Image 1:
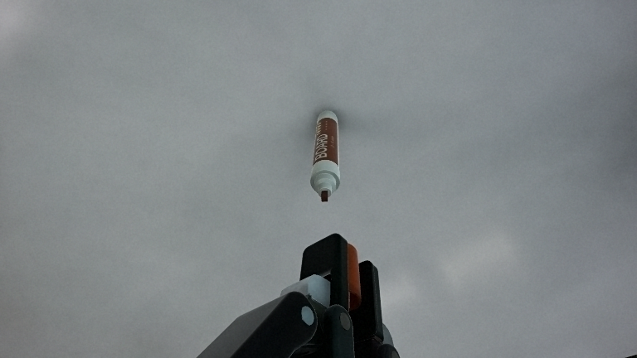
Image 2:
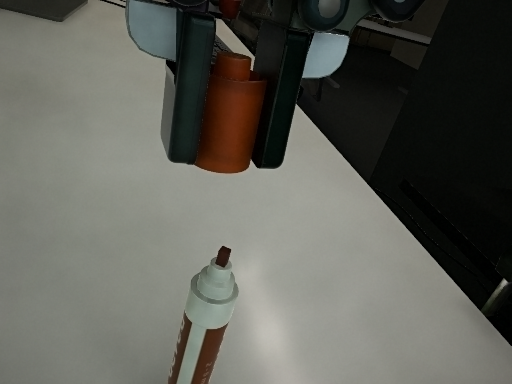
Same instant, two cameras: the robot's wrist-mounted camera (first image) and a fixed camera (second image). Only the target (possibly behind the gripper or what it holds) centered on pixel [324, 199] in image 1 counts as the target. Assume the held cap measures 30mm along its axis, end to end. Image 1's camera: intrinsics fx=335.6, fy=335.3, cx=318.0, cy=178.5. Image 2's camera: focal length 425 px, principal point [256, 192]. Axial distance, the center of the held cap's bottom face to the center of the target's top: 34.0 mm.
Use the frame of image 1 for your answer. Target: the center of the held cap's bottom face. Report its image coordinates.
[338, 253]
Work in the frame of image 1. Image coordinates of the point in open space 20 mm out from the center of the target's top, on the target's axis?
[323, 222]
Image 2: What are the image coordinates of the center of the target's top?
[225, 249]
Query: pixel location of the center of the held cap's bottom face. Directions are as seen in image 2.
[218, 160]
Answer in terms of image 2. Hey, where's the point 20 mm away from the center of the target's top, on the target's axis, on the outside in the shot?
[239, 200]
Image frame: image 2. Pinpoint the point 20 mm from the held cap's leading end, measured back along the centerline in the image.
[228, 93]
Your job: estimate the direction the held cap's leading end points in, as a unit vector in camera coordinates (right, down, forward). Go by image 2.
[-0.17, 0.89, 0.43]
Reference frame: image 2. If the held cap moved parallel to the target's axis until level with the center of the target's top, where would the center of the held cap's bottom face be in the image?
[196, 251]
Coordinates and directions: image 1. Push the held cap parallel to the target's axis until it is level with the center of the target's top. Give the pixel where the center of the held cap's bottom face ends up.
[337, 209]
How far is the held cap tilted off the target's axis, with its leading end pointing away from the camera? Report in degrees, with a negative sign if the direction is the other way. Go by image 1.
-6
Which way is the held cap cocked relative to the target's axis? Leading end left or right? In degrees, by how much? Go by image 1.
Right, 1°
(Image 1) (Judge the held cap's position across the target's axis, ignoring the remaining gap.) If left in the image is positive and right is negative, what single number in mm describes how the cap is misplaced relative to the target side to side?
-7.6 mm
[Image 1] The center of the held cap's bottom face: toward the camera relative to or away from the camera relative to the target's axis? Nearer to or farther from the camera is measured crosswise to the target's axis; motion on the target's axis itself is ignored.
Away
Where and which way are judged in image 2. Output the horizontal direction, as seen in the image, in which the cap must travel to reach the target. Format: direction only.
right
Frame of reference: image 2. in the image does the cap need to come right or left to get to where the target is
right
